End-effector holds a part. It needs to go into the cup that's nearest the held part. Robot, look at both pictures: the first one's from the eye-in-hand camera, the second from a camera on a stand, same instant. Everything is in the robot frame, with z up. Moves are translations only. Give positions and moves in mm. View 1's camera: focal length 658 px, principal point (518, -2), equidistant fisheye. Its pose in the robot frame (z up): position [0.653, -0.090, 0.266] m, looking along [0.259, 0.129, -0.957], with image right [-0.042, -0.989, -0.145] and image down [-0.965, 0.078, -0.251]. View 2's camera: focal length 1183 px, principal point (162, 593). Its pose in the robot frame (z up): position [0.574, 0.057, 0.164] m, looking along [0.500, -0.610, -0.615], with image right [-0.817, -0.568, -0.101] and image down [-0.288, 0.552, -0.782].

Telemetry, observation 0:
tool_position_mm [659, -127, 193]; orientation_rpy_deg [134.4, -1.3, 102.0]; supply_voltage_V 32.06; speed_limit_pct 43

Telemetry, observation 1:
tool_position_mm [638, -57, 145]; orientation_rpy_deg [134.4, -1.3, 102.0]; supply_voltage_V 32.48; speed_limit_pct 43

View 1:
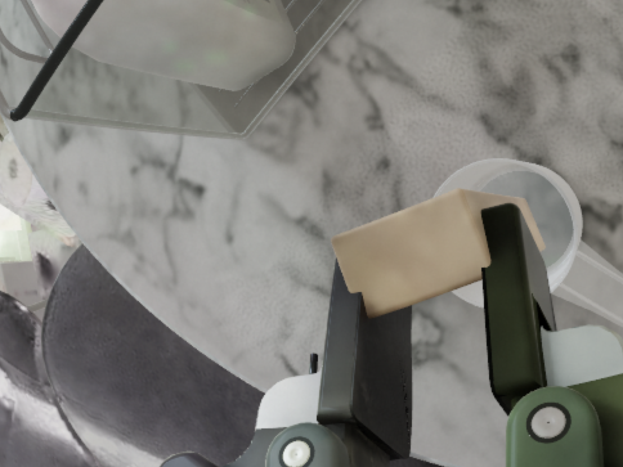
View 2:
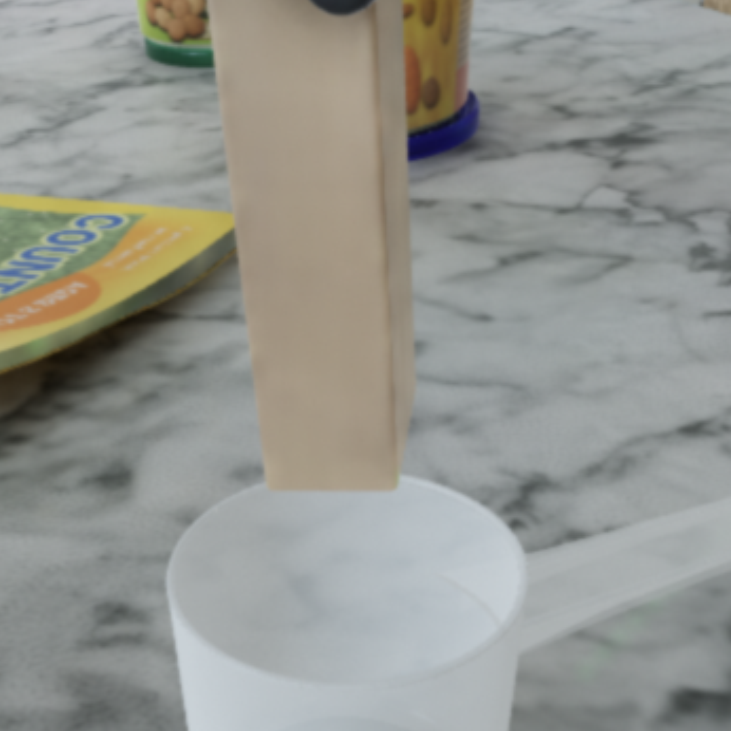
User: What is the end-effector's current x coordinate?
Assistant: 638 mm
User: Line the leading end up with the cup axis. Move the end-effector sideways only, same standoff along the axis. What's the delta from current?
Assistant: [-1, 2, 0]
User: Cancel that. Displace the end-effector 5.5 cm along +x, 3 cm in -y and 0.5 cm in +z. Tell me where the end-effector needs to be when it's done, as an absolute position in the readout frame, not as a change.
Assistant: [693, -87, 150]
